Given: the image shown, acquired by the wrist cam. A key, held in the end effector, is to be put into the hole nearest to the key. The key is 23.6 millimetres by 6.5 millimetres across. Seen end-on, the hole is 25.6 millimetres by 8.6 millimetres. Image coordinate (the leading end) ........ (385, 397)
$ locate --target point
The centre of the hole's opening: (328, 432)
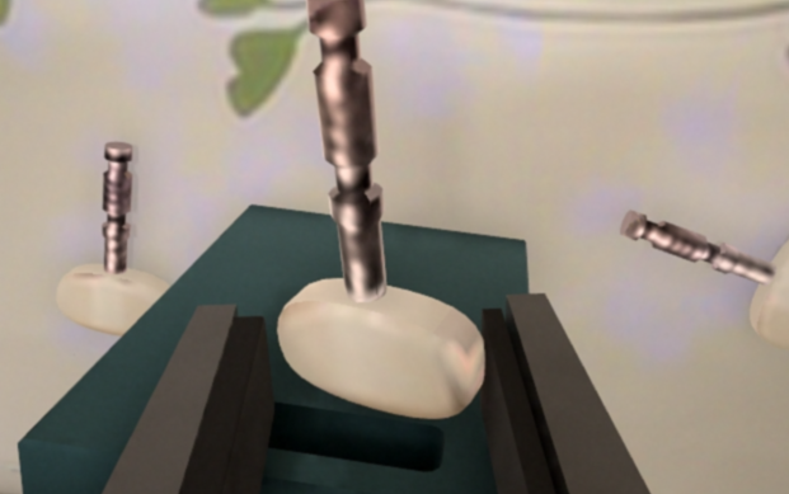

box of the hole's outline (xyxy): [201, 394, 446, 474]
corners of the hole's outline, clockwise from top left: (228, 394), (446, 427), (440, 474), (201, 437)
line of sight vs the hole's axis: 54.9 deg
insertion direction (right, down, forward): [-0.09, 0.92, 0.37]
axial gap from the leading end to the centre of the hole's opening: 3.2 mm
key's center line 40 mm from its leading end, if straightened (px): (422, 32)
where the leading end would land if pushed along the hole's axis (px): (383, 421)
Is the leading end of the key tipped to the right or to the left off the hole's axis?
right
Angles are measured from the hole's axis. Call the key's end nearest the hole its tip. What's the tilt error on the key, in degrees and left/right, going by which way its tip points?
9.8° right
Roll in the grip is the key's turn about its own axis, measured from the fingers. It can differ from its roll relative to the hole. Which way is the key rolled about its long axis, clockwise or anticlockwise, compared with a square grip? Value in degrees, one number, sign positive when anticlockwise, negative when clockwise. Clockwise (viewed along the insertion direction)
-28.9
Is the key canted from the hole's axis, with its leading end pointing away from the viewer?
yes
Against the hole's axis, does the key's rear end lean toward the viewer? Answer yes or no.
yes
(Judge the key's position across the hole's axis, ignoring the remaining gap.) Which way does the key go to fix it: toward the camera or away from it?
Toward the camera, 3.0 mm.
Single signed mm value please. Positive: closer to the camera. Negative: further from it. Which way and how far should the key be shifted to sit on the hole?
3.0
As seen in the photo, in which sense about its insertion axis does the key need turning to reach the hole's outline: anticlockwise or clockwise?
anticlockwise
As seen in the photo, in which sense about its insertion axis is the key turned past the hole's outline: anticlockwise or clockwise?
clockwise
